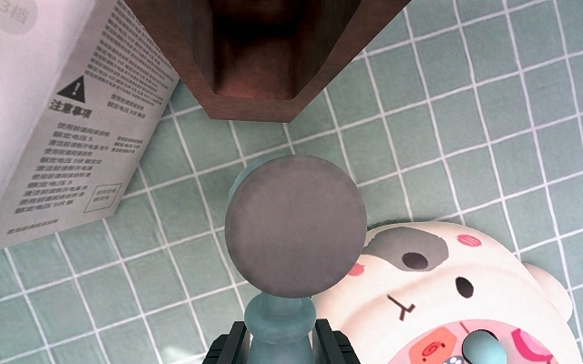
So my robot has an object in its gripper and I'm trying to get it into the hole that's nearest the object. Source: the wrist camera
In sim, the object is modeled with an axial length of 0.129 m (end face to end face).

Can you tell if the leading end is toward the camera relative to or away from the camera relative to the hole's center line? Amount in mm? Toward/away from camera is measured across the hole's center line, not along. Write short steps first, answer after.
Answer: Leading end at (280, 154), hole at (259, 64)
Gap along the axis ≈ 29.7 mm
Pushed straight in, it lands at (280, 72)
Its miss has a component of 6.1 px away from the camera
Scale that way ≈ 1.23 px/mm
Offset = 6.1 / 1.23 = 5.0 mm
So: away, 5.0 mm

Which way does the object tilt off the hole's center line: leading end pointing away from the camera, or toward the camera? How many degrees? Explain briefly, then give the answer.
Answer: If it were straight, the object would be seen about 87° from end-on
It's seen about 87° from end-on
Its back end leans 87 - 87 = 0°
So: 0 deg

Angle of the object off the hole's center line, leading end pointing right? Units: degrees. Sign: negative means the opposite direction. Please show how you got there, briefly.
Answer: Leading end at (280, 154)
50 mm back along its center line: (280, 283)
If it were straight, that would be at (279, 284)
The difference has a component of 0.4 px right
At about 2.58 px/mm, that's 0.4 / 2.58 = 0.2 mm
Its back end leans asin(0.2 / 50) = 0° that way
So: 0

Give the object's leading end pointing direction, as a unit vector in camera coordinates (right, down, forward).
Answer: [0.01, -1.00, -0.08]
